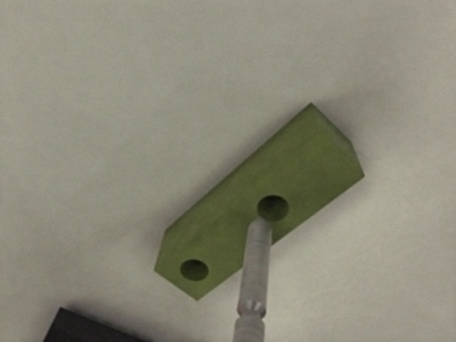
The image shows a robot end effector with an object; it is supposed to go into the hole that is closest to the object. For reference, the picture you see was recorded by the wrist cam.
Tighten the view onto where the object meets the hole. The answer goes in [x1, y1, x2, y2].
[160, 160, 320, 320]
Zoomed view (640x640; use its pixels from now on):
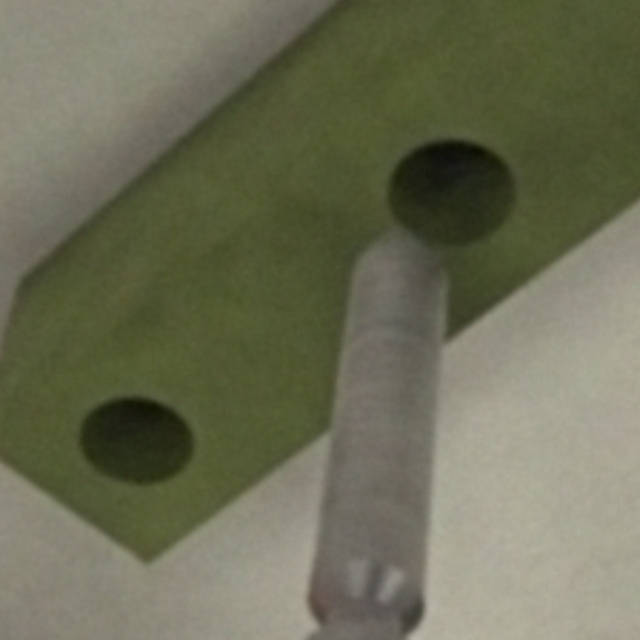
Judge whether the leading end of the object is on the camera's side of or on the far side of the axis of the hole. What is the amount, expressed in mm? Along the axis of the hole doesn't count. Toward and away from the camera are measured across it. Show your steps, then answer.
Leading end at [403, 247], hole at [451, 193]
Gap along the axis ≈ 6.7 mm
Pushed straight in, it lands at [403, 189]
Its miss has a component of 5.9 px towards the camera
Scale that way ≈ 12.02 px/mm
Offset = 5.9 / 12.02 = 0.5 mm
Final answer: Camera's side, 0.5 mm
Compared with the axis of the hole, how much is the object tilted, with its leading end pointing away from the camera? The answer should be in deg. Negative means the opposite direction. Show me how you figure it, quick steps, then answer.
If it were straight, the object would be seen about 37° from end-on
It's seen about 36° from end-on
Its back end leans 37 - 36 = 1° towards the camera, so its leading end points away from the camera
Final answer: +1
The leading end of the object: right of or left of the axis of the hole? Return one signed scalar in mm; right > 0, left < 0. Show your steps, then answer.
Leading end at [403, 247], hole at [451, 193]
Gap along the axis ≈ 6.7 mm
Pushed straight in, it lands at [403, 189]
Its miss has a component of 48.5 px left
Scale that way ≈ 14.67 px/mm
Offset = 48.5 / 14.67 = 3.3 mm
Final answer: -3.3
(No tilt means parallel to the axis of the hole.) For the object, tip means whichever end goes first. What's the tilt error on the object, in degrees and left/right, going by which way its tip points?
4° right
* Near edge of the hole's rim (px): [450, 139]
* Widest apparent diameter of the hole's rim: 131 px
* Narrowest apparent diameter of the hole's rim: 106 px
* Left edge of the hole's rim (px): [386, 195]
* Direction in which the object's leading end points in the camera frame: [0.13, -0.49, 0.86]
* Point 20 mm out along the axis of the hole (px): [461, 389]
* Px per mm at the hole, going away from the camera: 12.0
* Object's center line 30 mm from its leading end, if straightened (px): [407, 604]
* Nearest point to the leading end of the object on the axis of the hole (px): [454, 252]
